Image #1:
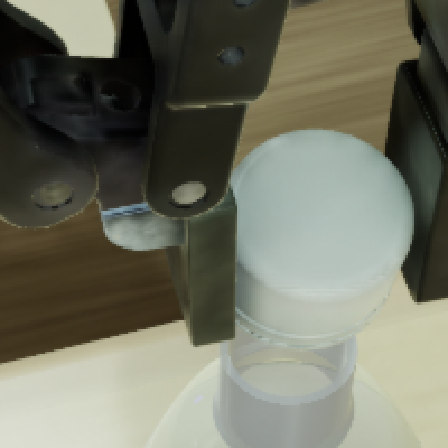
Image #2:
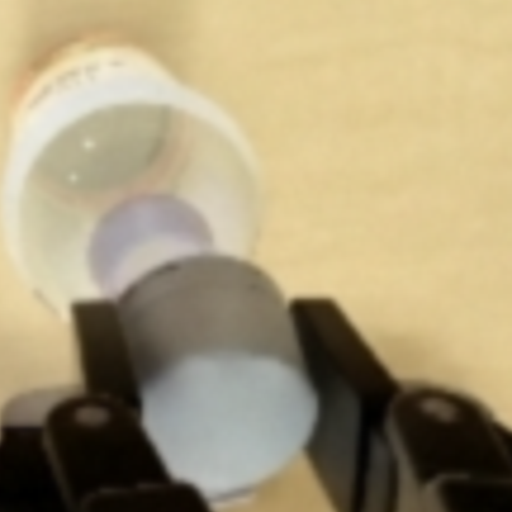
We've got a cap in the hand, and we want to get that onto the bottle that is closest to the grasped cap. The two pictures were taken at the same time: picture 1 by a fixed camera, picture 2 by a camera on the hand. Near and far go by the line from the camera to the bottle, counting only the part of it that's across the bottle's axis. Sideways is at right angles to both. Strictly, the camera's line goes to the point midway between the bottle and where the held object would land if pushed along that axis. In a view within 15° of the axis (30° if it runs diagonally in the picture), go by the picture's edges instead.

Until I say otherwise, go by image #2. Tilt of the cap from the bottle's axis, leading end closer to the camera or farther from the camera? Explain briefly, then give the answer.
Leading end at (196, 327)
20 mm back along its center line: (216, 406)
If it were straight, that would be at (218, 377)
The difference has a component of 29.2 px farther from the camera
At about 5.91 px/mm, that's 29.2 / 5.91 = 4.9 mm
Its tail end leans asin(4.9 / 20) = 14° that way, so its leading end points closer to the camera
Answer: closer
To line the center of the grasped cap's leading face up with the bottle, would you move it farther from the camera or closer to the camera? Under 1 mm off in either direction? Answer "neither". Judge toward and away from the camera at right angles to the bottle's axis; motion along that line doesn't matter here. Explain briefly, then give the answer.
Image #2: leading end at (196, 327), bottle at (167, 291)
Image #1: leading end at (298, 264), bottle at (288, 345)
Let g be the gap along the axis, d the offset away from image #2's camera, and s the offset to the right in image #2
s ≈ 2.2 mm
In image #2 it looks 7.6 mm out along the axis: 0.37 g + 0.93 d - 0.01 s = 7.6
In image #1 it looks 13.9 mm out along the axis: 0.56 g - 0.64 d + 0.53 s = 13.9
Solving: g = 22.1 mm, d = -0.6 mm
Answer: neither
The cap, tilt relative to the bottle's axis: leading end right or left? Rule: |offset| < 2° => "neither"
right
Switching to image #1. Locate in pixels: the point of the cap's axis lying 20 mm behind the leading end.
(311, 216)
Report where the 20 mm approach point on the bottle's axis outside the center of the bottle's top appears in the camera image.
(290, 280)
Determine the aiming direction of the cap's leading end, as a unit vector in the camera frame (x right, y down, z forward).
[0.09, 0.39, 0.92]
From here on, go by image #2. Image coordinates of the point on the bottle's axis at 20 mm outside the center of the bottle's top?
(183, 330)
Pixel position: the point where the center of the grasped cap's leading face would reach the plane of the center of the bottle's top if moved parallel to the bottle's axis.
(176, 285)
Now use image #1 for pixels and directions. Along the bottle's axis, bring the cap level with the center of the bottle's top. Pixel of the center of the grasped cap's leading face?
(296, 337)
